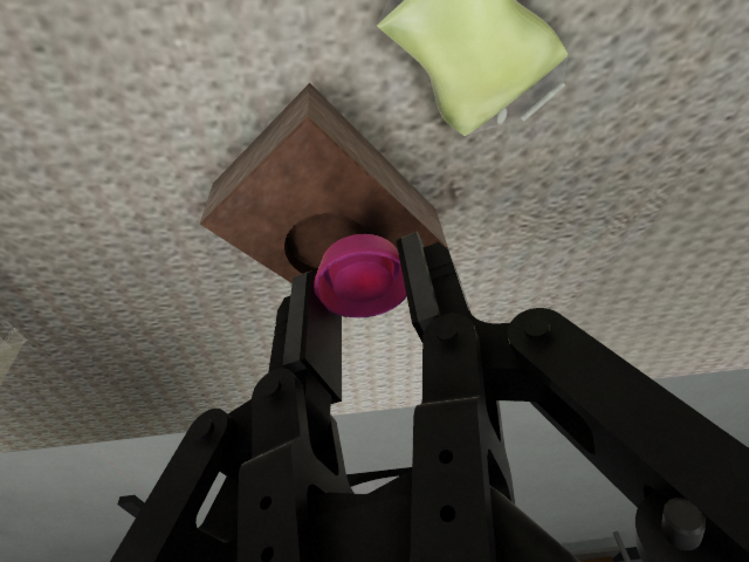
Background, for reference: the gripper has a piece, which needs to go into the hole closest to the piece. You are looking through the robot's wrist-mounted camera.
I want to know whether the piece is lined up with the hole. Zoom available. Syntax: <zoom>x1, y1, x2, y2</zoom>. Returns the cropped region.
<zoom>190, 80, 490, 380</zoom>
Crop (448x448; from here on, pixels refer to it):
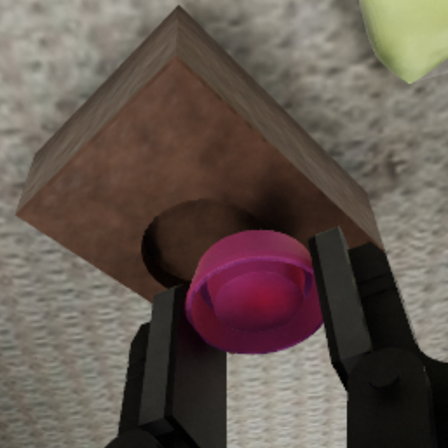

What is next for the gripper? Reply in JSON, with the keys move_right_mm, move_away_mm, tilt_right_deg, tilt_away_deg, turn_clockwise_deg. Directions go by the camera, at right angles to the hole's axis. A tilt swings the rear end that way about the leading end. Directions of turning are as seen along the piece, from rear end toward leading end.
{"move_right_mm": -11.1, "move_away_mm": 13.9, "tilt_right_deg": -2, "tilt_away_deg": -3, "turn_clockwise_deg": 0}

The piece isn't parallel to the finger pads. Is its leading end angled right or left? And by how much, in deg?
0°
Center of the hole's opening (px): (206, 252)
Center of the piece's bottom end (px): (255, 273)
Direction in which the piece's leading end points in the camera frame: [-0.11, -0.73, 0.67]
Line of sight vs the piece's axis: 45°
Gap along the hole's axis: 25 mm
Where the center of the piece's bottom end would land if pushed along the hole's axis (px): (249, 205)
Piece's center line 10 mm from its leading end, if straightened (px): (258, 305)
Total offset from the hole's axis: 18 mm
